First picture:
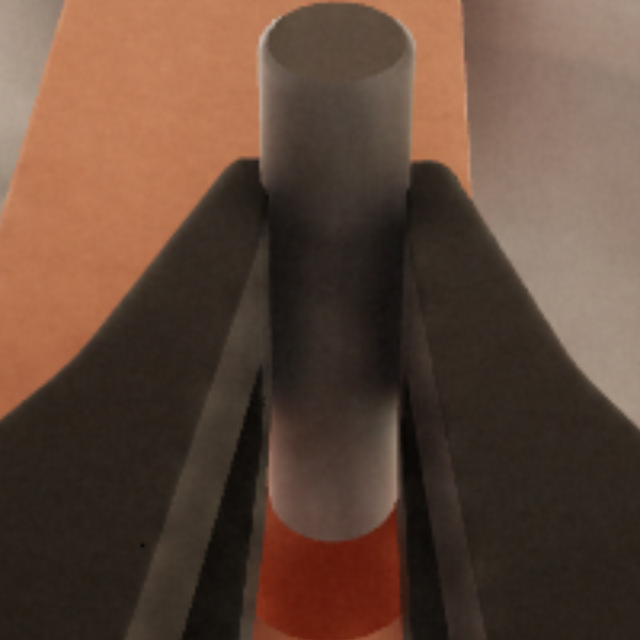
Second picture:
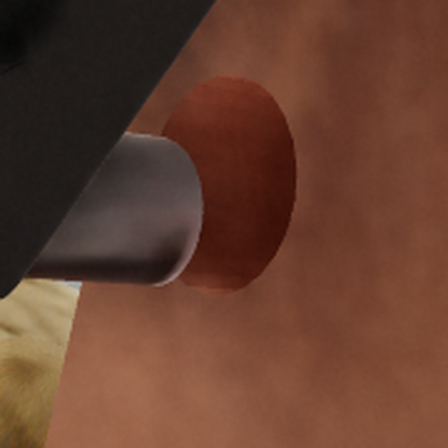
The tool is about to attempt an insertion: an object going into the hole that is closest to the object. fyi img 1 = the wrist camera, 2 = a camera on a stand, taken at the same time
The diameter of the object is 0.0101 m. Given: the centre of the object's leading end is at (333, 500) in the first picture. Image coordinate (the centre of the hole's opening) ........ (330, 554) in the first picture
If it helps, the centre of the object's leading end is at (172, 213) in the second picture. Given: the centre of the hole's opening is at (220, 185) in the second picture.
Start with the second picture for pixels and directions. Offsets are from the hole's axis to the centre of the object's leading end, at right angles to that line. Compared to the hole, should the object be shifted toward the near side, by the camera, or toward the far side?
Toward the near side, 0.6 mm.
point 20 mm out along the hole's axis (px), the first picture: (326, 381)
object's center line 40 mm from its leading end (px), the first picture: (336, 96)
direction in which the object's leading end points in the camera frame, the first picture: [-0.02, 0.85, 0.53]
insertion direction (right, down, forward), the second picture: [0.65, 0.00, 0.76]
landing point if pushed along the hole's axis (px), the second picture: (210, 218)
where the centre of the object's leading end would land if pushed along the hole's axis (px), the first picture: (334, 528)
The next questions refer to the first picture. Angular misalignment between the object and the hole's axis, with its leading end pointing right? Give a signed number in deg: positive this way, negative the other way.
-1.2
